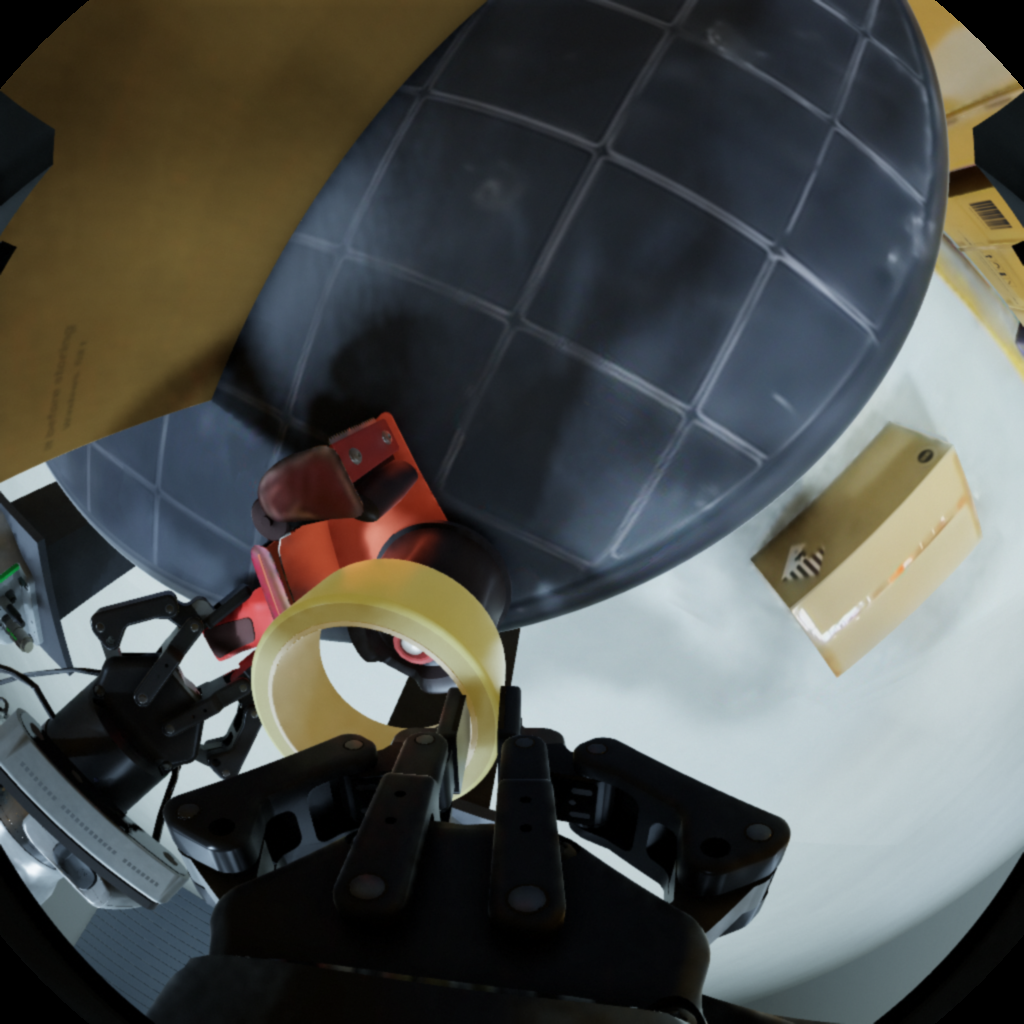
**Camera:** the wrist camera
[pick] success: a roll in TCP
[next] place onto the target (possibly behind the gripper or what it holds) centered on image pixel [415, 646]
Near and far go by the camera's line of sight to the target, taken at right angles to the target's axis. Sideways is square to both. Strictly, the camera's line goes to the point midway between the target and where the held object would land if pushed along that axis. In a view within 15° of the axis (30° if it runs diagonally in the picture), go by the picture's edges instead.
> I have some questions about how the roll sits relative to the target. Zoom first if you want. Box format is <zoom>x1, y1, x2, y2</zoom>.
<zoom>230, 420, 560, 750</zoom>
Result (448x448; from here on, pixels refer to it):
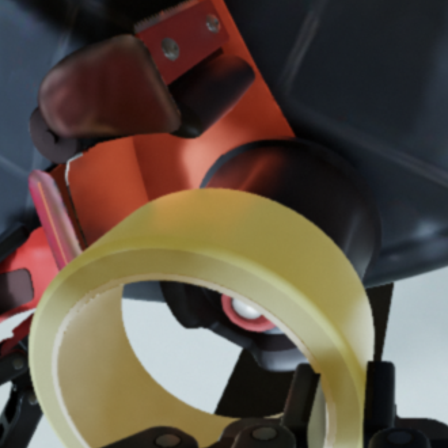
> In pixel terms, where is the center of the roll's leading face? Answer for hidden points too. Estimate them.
(227, 327)
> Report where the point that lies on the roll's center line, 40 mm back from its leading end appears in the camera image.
(194, 391)
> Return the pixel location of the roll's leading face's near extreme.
(286, 205)
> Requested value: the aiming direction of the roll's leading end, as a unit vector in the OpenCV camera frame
[0.01, -0.16, 0.99]
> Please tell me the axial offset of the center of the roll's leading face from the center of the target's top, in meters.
0.0116 m
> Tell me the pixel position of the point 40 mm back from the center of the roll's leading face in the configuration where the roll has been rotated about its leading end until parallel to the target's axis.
(185, 411)
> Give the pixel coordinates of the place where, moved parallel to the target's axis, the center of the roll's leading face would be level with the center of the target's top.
(237, 306)
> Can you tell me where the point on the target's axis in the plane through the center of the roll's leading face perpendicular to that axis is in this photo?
(241, 328)
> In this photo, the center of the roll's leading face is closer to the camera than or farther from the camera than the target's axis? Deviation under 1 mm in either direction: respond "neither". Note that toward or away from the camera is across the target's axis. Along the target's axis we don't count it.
Farther
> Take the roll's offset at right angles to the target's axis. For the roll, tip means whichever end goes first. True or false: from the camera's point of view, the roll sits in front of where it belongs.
False
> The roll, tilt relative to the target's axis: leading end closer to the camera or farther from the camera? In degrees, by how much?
Farther, 13 degrees
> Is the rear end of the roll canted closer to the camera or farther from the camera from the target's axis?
Closer
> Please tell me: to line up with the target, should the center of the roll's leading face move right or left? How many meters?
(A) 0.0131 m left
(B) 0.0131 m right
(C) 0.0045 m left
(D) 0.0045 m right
D
